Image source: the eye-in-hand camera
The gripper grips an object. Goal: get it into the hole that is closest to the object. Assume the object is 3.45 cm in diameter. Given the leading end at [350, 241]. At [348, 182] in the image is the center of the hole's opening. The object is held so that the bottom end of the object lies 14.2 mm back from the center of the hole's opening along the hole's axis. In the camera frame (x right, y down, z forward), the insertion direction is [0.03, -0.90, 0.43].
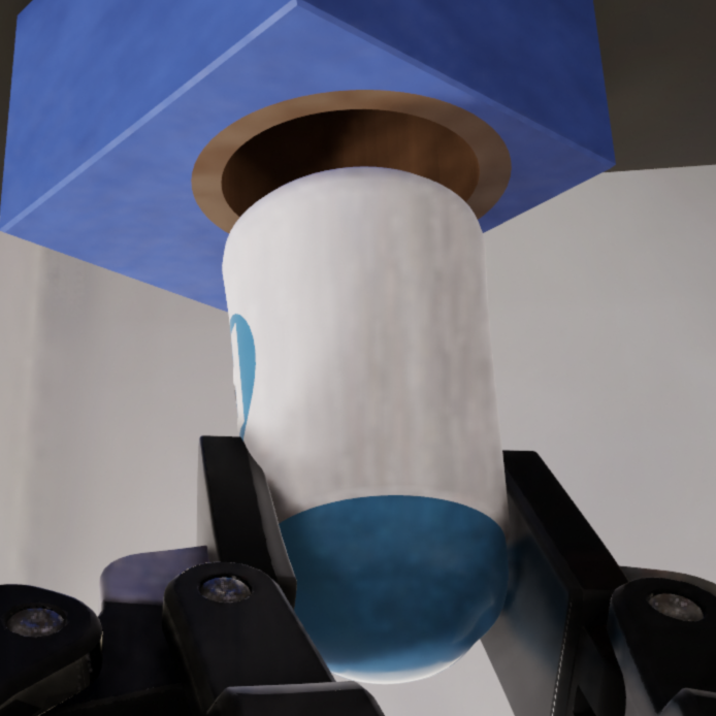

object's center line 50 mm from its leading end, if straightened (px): [364, 609]
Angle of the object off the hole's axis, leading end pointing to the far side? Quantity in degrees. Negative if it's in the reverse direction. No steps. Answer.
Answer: 9
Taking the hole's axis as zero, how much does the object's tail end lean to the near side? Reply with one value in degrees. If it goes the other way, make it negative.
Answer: 9
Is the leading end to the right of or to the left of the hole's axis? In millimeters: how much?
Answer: left, 0.1 mm
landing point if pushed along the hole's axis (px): [346, 152]
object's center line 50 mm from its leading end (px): [383, 586]
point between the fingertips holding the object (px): [357, 513]
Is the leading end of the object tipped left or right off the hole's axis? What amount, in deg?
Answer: left, 2°
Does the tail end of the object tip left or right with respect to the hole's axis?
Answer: right
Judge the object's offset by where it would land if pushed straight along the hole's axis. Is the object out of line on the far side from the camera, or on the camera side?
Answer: On the camera side, 8.1 mm.
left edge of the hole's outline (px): [221, 189]
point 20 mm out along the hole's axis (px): [353, 306]
